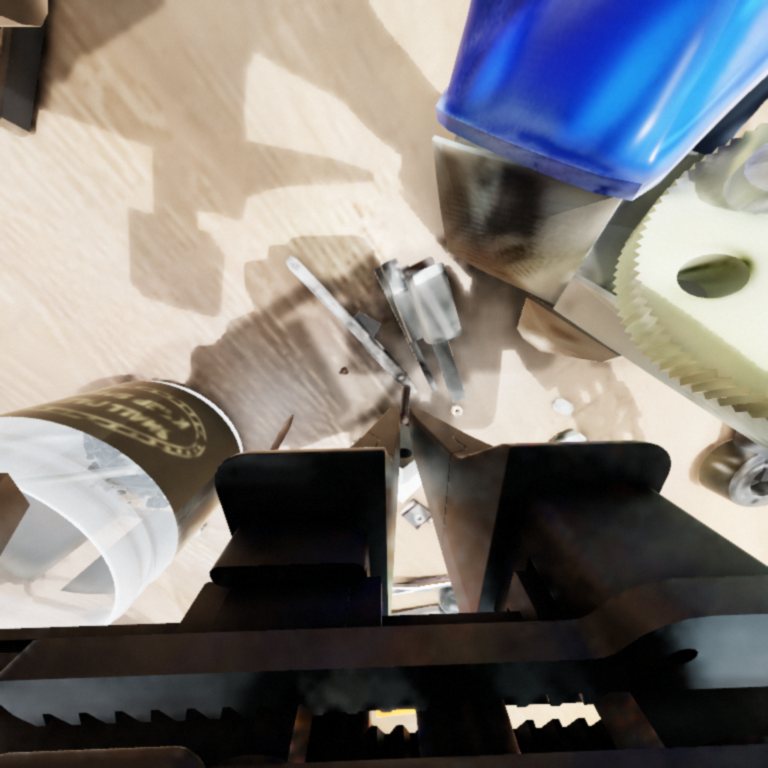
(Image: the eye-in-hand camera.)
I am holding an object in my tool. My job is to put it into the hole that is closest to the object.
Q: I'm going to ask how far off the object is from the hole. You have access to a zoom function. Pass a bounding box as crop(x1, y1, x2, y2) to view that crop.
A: crop(350, 340, 490, 480)
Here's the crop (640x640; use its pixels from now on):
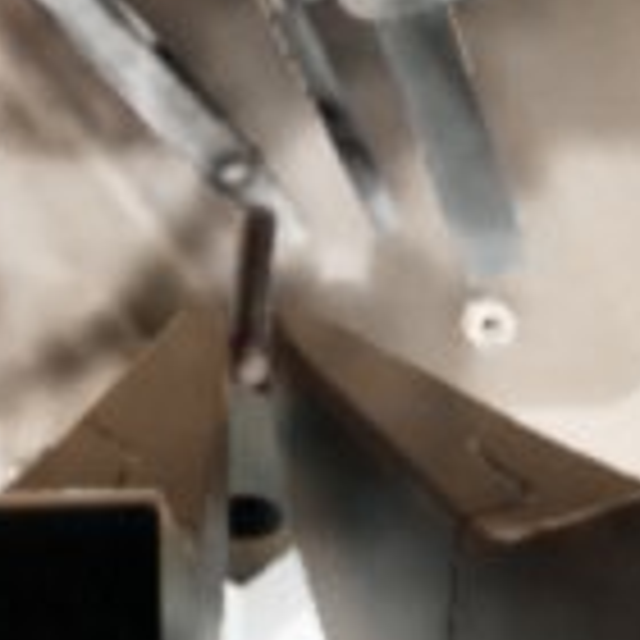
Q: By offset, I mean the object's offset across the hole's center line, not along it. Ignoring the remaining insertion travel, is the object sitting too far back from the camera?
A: No.
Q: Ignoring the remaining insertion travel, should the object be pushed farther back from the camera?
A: Yes.
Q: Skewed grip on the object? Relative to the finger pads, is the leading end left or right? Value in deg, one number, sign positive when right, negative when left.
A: -3.1
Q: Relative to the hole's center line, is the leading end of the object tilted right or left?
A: Left
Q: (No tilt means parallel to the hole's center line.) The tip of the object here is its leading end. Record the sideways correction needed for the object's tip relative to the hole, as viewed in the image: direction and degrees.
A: Right, 4.4°
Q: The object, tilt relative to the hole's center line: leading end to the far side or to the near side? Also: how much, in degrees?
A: 13.9° to the far side
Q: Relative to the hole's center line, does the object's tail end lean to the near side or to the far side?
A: Near side
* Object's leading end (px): (241, 369)
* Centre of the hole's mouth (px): (243, 516)
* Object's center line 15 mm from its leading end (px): (253, 255)
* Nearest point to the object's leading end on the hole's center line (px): (244, 362)
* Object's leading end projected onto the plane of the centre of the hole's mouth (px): (240, 525)
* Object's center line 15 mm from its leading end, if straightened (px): (242, 239)
